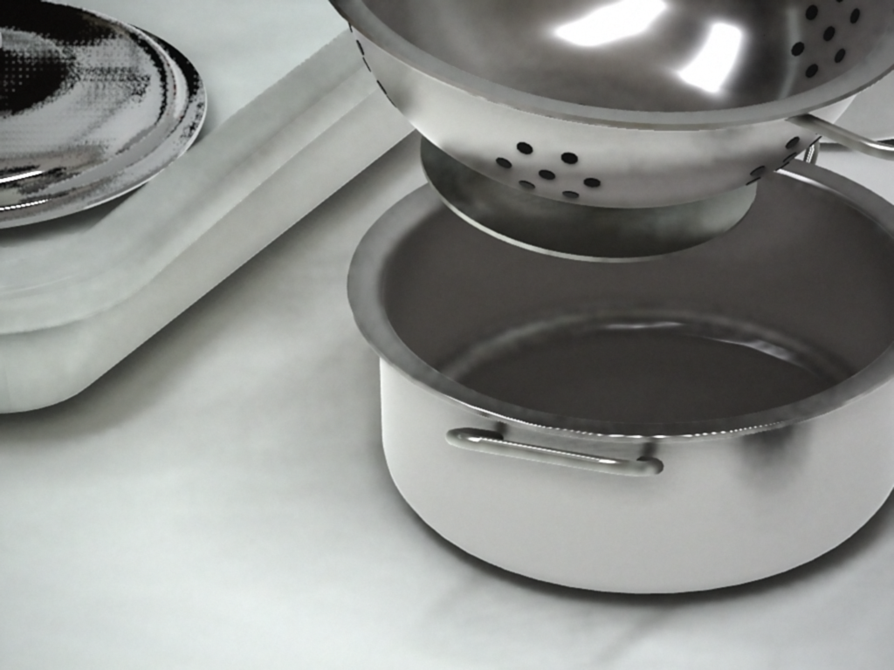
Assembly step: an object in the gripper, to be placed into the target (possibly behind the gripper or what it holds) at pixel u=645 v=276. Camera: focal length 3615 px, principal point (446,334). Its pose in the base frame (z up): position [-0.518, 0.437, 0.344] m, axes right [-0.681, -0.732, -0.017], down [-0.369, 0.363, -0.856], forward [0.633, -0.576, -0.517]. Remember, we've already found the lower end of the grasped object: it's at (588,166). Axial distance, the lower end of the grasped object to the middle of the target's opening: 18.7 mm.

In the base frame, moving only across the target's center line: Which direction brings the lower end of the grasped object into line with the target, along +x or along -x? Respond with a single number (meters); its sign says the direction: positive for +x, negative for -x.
-0.010

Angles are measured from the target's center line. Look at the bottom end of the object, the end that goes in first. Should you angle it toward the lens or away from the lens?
toward

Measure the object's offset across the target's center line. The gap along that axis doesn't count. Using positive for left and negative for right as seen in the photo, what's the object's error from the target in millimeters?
+10 mm

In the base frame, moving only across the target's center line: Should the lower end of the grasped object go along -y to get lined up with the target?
yes

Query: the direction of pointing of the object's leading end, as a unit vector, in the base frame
[0.13, 0.03, -0.99]

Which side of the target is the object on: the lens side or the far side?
the far side

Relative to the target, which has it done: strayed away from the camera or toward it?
away

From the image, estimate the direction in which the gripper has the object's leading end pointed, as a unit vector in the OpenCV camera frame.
[-0.10, 0.81, 0.58]

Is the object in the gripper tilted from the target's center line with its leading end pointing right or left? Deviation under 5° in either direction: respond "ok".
left

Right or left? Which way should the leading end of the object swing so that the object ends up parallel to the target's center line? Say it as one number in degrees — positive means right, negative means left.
7

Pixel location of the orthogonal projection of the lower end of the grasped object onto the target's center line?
(646,178)

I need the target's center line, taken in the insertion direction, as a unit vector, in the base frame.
[0.00, 0.00, -1.00]

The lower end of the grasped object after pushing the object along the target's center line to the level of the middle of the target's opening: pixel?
(587,263)

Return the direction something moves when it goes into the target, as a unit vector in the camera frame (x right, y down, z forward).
[0.02, 0.86, 0.52]

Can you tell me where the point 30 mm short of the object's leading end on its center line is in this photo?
(610,11)
